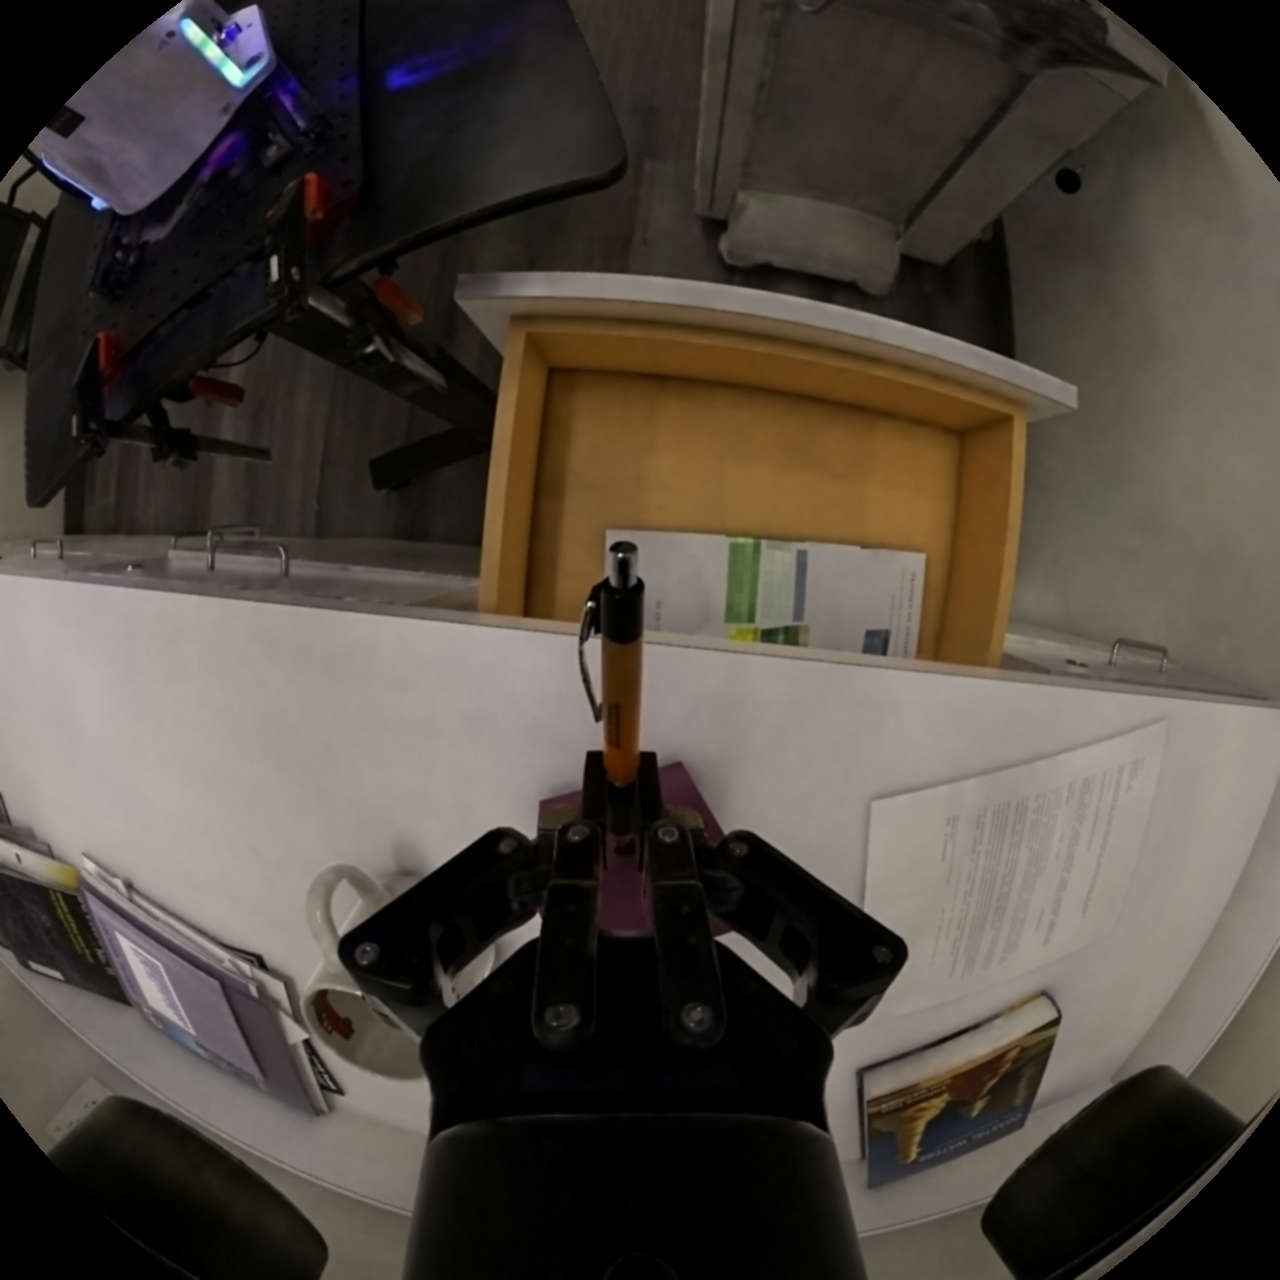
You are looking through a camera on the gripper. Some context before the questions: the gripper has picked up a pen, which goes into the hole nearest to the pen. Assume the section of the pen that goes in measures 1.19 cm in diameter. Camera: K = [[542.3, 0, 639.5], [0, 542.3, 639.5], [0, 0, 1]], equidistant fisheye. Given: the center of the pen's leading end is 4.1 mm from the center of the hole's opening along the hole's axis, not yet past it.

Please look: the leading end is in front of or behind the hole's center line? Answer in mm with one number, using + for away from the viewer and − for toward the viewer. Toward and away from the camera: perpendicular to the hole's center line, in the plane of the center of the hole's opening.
-2

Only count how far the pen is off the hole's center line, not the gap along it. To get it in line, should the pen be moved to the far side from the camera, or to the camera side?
To the far side from the camera, 2 mm.

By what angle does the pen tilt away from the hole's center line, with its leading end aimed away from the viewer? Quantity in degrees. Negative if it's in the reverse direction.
34

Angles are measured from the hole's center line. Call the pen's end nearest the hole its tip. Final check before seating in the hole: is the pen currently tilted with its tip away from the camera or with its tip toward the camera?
It is tilted with its tip 34° away from the camera.

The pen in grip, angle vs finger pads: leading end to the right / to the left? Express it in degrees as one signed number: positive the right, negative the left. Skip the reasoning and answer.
1

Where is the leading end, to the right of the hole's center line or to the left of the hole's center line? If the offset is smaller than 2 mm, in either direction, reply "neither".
Left

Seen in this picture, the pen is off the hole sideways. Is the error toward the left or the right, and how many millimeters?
Toward the left, 3 mm

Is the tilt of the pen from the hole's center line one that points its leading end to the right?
No

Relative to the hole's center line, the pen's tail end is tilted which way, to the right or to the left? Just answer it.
Right

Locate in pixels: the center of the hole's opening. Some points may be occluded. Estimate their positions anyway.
(630, 846)

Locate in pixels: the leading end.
(621, 843)

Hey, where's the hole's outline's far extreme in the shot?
(627, 838)

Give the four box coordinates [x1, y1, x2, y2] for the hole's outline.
[613, 837, 646, 856]

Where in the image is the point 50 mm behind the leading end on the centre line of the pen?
(621, 776)

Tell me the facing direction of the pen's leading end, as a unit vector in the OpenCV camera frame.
[-0.03, 0.75, 0.66]

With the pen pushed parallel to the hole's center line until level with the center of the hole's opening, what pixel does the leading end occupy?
(623, 851)
